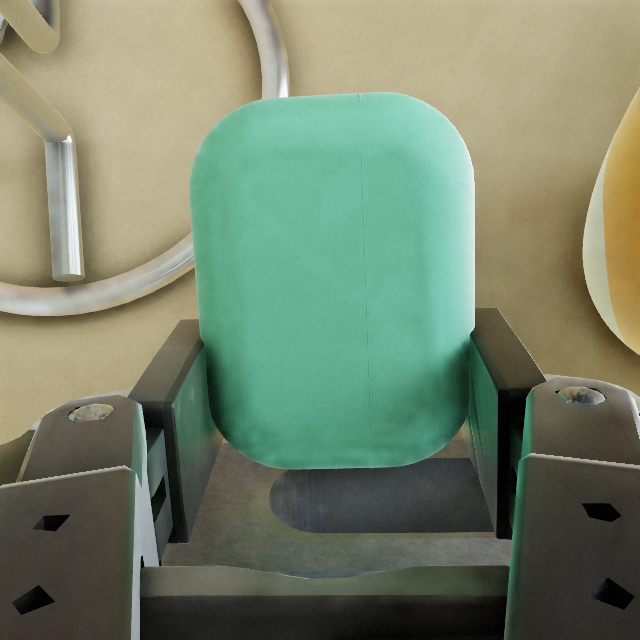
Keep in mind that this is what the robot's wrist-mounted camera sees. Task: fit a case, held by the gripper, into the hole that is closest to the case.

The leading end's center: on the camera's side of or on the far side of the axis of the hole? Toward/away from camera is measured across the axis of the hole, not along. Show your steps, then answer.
Leading end at (341, 462), hole at (400, 492)
Gap along the axis ≈ 9.3 mm
Pushed straight in, it lands at (343, 509)
Its miss has a component of 17.6 px towards the camera
Scale that way ≈ 3.08 px/mm
Offset = 17.6 / 3.08 = 5.7 mm
So: Camera's side
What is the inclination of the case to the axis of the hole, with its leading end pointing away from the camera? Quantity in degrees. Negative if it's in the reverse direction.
-6
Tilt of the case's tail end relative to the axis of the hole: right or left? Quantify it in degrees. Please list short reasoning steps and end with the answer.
Leading end at (341, 462)
50 mm back along its center line: (329, 164)
If it were straight, that would be at (331, 165)
The difference has a component of 3.9 px left
At about 6.49 px/mm, that's 3.9 / 6.49 = 0.6 mm
Its tail end leans asin(0.6 / 50) = 1° that way, so its leading end points right
So: 1° left
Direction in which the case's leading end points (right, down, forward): [0.04, 0.98, 0.19]
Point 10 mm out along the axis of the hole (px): (400, 442)
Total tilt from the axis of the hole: 6°
